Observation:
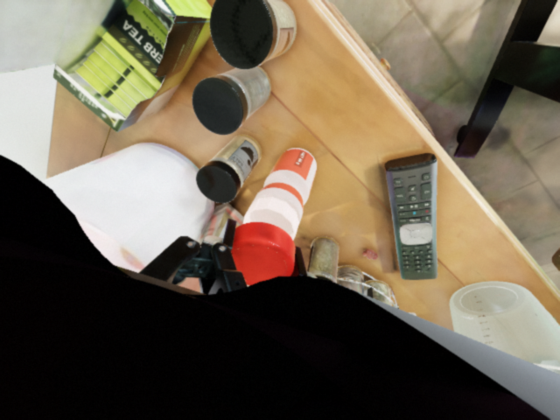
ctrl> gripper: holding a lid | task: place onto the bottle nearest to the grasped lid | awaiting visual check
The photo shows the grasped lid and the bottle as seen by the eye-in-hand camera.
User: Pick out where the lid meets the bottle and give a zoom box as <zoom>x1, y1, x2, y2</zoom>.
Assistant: <zoom>210, 160, 320, 270</zoom>
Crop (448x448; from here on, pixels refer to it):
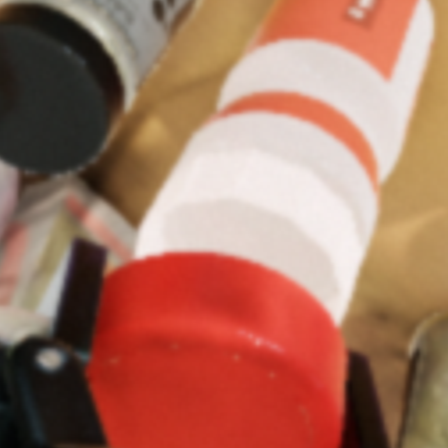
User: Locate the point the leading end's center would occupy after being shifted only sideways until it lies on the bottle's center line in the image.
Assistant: [208, 356]
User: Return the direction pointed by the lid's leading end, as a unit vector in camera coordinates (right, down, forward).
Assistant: [0.08, -0.60, 0.80]
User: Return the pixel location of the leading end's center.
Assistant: [208, 355]
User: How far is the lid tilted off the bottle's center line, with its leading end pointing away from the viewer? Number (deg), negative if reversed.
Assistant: 4
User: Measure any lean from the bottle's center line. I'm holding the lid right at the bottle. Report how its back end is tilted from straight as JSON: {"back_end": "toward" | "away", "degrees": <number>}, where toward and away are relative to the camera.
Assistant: {"back_end": "toward", "degrees": 4}
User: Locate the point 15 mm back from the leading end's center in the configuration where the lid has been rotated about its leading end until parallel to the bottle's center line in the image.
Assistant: [184, 412]
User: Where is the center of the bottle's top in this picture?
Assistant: [238, 282]
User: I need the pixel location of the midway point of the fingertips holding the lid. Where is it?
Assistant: [207, 324]
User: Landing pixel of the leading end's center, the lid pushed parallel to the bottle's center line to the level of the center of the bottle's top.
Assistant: [239, 281]
